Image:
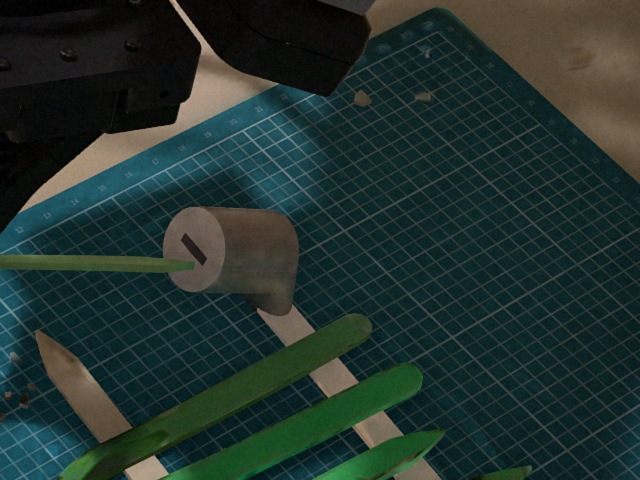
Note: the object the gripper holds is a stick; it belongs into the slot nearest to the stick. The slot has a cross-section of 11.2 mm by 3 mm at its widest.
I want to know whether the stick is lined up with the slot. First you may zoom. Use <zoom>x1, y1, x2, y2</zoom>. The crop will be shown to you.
<zoom>100, 160, 280, 340</zoom>
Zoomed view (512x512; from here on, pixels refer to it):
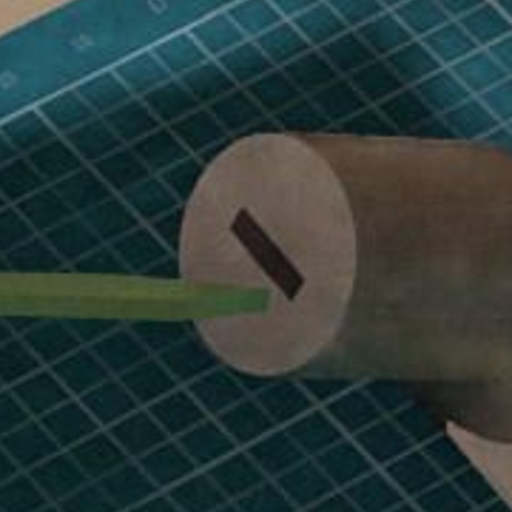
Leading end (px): (266, 299)
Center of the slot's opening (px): (266, 254)
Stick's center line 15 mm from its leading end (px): (141, 298)
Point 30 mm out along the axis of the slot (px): (50, 247)
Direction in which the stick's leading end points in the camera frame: [0.77, 0.01, 0.63]
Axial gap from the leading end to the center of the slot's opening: 1.8 mm
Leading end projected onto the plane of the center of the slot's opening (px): (279, 299)
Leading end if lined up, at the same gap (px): (253, 254)

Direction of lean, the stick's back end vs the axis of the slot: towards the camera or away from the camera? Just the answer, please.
Away

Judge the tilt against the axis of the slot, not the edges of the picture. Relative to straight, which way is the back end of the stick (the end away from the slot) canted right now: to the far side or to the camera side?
Far side

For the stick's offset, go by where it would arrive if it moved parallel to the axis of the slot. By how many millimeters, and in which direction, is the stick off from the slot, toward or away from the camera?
1.9 mm toward the camera

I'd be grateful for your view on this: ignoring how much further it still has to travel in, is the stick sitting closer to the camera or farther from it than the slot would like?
closer

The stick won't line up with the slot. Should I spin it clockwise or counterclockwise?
Spin it 27.1° clockwise.

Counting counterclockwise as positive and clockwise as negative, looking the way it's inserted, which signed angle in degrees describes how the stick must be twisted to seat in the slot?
-27.1°

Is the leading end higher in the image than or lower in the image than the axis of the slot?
Lower
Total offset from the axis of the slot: 4.8 mm
